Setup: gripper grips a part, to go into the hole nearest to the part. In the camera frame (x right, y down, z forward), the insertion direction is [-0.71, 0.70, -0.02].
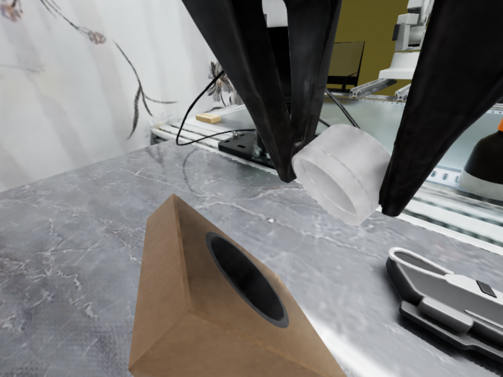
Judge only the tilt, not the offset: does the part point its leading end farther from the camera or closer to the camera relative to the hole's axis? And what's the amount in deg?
5° closer

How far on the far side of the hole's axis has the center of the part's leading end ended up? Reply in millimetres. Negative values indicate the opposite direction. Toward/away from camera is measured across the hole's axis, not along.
1.1

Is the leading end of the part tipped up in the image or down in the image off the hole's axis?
Up
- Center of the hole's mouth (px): [247, 274]
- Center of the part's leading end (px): [322, 191]
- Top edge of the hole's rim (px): [214, 236]
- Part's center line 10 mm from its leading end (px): [343, 172]
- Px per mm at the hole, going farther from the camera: 0.8
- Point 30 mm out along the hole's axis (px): [311, 210]
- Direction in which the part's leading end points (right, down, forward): [-0.76, 0.64, -0.09]
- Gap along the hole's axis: 37.4 mm
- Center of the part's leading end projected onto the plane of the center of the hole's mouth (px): [244, 269]
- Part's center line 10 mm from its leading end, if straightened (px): [343, 170]
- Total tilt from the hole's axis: 6°
